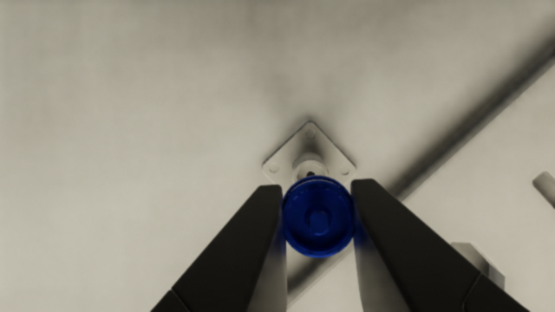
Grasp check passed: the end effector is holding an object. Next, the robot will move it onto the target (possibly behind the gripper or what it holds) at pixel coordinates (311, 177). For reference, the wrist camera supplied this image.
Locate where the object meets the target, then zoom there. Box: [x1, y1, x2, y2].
[230, 132, 410, 312]
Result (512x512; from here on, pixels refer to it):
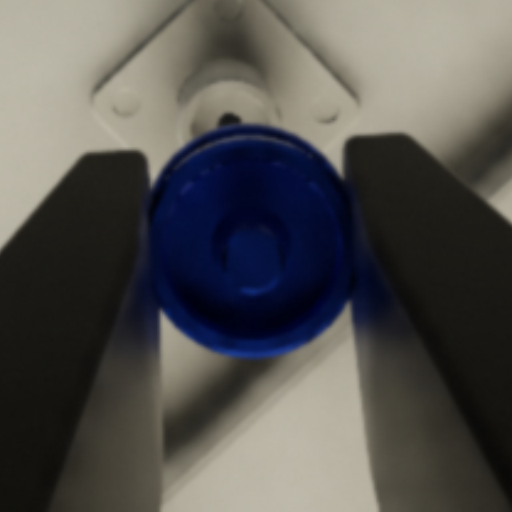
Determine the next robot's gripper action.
Tilt the object's back end 6 degrees toward the bottom of the picture, pivoting on its leading end. Shift the object 0.9 mm left and 5.0 mm toward the top of the picture. Then guide it straight on.
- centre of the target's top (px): x=230, y=129
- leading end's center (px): x=248, y=226
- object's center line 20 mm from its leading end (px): x=252, y=258
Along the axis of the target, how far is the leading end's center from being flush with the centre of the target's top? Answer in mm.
Hard to tell when looking along the axis: roughly 9 to 22 mm. A look from the side would settle it.
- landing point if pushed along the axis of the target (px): x=241, y=193
